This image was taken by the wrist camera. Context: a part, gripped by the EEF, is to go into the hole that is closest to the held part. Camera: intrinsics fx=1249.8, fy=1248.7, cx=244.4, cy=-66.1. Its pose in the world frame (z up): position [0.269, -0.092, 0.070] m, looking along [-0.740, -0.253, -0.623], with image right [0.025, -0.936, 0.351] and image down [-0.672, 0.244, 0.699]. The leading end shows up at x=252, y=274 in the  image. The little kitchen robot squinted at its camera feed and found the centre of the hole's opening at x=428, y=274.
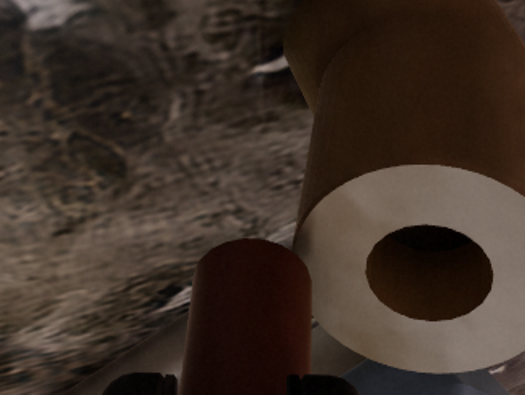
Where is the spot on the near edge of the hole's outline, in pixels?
x=436, y=225

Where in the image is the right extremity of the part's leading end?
x=311, y=279

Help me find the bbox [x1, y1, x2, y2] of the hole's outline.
[366, 224, 493, 321]

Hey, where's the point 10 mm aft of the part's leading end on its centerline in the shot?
x=247, y=350

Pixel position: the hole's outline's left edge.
x=365, y=264

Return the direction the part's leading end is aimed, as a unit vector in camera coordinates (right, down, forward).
[0.05, -0.48, 0.88]

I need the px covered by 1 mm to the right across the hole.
10.0

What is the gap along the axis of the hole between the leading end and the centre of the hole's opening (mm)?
3

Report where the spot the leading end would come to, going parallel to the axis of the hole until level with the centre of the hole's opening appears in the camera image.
x=256, y=256

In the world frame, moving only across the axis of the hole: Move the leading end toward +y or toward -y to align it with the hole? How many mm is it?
15 mm -y

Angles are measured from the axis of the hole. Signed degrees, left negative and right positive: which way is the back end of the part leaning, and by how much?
+6°

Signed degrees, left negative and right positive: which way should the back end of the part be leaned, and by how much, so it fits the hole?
-6°

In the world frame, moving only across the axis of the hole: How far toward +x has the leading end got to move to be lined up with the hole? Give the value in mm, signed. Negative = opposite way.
1

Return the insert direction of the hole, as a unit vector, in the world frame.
[-0.33, -0.47, -0.82]

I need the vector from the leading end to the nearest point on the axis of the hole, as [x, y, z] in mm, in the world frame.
[1.4, -15.5, 8.4]

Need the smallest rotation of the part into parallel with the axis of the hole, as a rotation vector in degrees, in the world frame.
[-5, 1, 1]

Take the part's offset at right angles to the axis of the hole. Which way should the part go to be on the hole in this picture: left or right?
right

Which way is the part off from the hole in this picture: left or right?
left

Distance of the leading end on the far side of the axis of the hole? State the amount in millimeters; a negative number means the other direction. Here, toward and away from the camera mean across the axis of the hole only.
1
